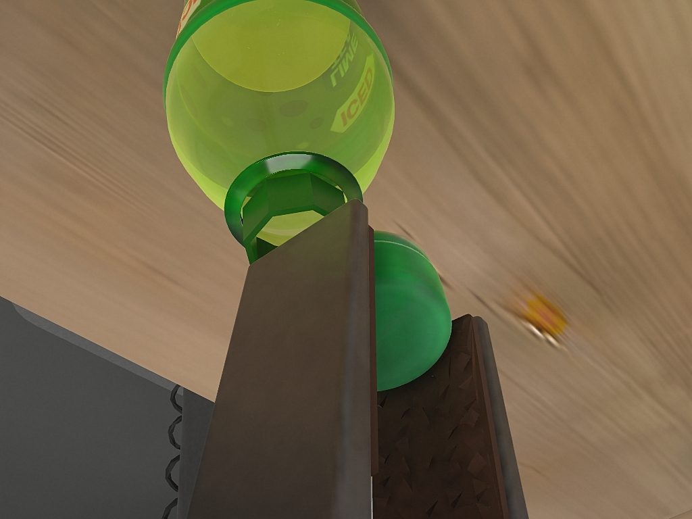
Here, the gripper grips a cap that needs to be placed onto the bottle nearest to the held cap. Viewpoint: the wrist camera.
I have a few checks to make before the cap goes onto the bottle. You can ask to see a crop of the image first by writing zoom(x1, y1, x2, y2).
zoom(230, 100, 560, 430)
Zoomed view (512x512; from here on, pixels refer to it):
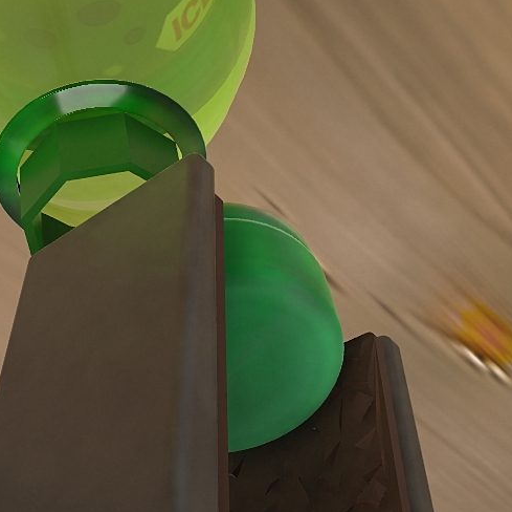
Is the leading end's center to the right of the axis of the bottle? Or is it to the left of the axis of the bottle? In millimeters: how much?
right, 11.8 mm
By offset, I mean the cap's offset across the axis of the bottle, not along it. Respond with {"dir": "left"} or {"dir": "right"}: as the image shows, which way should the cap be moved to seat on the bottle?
{"dir": "left"}
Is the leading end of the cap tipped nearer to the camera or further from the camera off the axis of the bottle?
further
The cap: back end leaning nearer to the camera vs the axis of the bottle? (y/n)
yes
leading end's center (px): (208, 295)
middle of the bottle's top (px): (108, 231)
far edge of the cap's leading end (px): (219, 375)
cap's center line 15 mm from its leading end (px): (226, 373)
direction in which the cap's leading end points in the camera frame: [-0.12, -0.58, 0.80]
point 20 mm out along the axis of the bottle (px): (122, 337)
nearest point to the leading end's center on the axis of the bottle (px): (118, 306)
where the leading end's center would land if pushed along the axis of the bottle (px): (192, 221)
